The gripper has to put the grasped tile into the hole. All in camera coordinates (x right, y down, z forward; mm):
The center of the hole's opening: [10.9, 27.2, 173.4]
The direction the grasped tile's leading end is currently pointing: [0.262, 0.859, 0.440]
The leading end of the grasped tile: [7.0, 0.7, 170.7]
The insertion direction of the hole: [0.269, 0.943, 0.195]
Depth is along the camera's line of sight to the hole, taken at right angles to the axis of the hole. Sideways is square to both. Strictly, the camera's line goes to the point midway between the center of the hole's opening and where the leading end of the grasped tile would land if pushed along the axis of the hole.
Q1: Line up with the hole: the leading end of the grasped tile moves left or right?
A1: left
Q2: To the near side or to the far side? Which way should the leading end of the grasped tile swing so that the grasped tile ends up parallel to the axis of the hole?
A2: near side
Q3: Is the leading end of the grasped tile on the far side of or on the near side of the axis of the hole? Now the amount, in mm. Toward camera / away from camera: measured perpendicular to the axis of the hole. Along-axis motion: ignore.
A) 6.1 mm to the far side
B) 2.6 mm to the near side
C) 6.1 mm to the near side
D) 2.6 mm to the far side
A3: D
